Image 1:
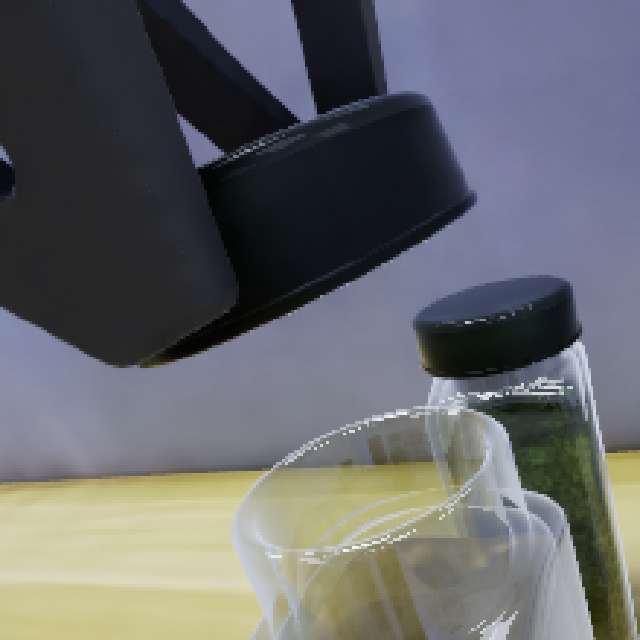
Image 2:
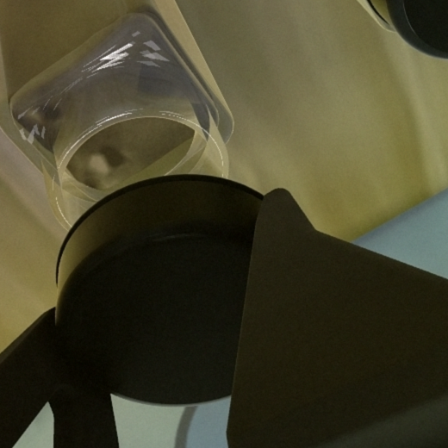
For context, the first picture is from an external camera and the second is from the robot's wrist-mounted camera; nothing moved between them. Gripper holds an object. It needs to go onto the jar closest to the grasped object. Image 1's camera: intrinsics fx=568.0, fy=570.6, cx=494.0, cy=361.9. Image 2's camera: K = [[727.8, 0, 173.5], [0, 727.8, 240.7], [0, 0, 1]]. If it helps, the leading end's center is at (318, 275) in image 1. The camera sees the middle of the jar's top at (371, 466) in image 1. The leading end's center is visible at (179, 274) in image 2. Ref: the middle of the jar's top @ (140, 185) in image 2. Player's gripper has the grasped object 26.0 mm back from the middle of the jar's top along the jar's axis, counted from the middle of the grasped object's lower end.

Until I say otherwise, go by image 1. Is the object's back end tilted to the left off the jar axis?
yes
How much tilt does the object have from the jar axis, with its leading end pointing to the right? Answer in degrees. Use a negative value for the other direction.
11
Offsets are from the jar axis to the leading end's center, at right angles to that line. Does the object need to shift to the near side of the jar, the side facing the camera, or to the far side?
near
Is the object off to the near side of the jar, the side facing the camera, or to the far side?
far
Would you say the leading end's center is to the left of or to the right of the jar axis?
right
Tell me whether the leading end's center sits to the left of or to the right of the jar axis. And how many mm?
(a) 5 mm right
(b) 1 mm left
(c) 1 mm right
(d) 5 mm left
c
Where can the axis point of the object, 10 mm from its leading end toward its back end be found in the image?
(274, 197)
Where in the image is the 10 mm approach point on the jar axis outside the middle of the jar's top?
(348, 399)
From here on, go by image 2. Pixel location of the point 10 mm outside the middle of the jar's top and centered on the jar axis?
(151, 218)
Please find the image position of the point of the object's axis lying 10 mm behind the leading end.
(184, 314)
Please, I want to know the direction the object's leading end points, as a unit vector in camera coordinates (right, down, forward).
[-0.07, -0.63, 0.77]
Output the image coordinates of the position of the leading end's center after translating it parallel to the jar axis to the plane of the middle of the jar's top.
(149, 182)
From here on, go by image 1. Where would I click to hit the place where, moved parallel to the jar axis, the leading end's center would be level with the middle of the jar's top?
(380, 458)
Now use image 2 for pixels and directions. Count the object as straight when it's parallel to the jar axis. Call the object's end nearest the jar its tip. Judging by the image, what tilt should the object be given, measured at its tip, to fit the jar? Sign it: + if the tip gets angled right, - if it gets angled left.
-8°
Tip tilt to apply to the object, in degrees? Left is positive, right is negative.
+8°
